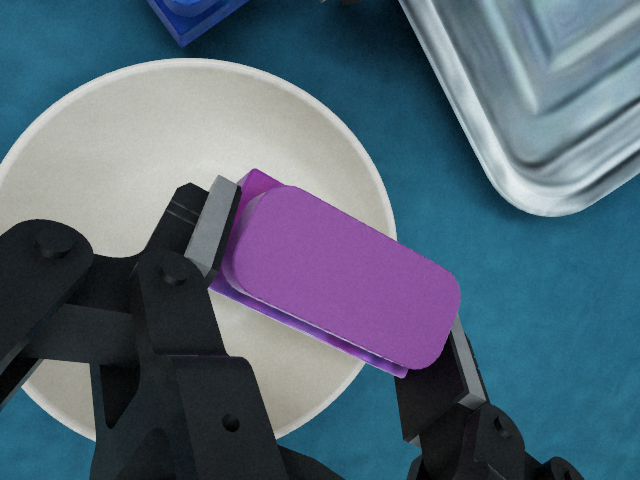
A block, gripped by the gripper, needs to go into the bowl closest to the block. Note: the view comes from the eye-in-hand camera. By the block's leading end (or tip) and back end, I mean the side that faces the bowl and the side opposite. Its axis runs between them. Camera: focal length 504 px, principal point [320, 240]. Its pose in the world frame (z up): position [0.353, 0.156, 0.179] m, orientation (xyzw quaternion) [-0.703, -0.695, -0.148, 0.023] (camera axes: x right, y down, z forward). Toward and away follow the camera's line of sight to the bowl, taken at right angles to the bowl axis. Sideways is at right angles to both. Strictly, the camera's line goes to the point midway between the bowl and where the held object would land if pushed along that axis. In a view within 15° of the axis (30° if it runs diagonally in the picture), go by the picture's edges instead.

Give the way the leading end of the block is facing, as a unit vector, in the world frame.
[0.21, -0.13, -0.97]
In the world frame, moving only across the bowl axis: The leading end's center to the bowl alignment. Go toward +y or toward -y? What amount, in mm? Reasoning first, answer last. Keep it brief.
Move to the right ≈ -25.3 mm, along [-0.42, 0.91, 0.00]
Move further from the camera ≈ -13.1 mm, along [0.91, 0.42, 0.00]
y: -25.3 × 0.91 + -13.1 × 0.42 = -28.5 mm
Final answer: 28.5 mm -y
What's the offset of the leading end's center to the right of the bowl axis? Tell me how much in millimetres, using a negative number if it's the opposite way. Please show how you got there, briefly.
Leading end at [306, 277], bowl at [206, 273]
Gap along the axis ≈ 6.0 mm
Pushed straight in, it lands at [302, 272]
Its miss has a component of 85.7 px to the right
Scale that way ≈ 3.39 px/mm
Offset = 85.7 / 3.39 = 25.3 mm
Final answer: +25.3
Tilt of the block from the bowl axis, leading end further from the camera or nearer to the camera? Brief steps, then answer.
Leading end at [306, 277]
30 mm back along its center line: [348, 280]
If it were straight, that would be at [333, 307]
The difference has a component of 15.8 px nearer to the camera
At about 3.94 px/mm, that's 15.8 / 3.94 = 4.0 mm
Its back end leans asin(4.0 / 30) = 8° that way, so its leading end points further from the camera
Final answer: further
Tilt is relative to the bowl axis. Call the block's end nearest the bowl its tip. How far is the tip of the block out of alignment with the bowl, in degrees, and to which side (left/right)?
12 degrees, left
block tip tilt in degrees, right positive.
-12
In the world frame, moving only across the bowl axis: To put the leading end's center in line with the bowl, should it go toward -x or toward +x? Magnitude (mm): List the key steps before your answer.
Move to the right ≈ -25.3 mm, along [-0.42, 0.91, 0.00]
Move further from the camera ≈ -13.1 mm, along [0.91, 0.42, 0.00]
x: -25.3 × -0.42 + -13.1 × 0.91 = -1.3 mm
Final answer: 1.3 mm -x
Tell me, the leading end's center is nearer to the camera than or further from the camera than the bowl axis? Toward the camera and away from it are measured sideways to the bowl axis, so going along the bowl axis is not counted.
further
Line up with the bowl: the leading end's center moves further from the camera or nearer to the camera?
nearer
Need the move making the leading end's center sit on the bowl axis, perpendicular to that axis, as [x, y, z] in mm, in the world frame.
[-1.2, -28.4, 0.0]
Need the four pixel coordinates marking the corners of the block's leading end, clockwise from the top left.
[237, 179], [408, 275], [370, 366], [186, 278]
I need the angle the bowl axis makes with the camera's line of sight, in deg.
14
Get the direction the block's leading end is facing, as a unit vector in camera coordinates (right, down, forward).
[-0.36, 0.04, 0.93]
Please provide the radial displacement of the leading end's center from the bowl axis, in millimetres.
28.4
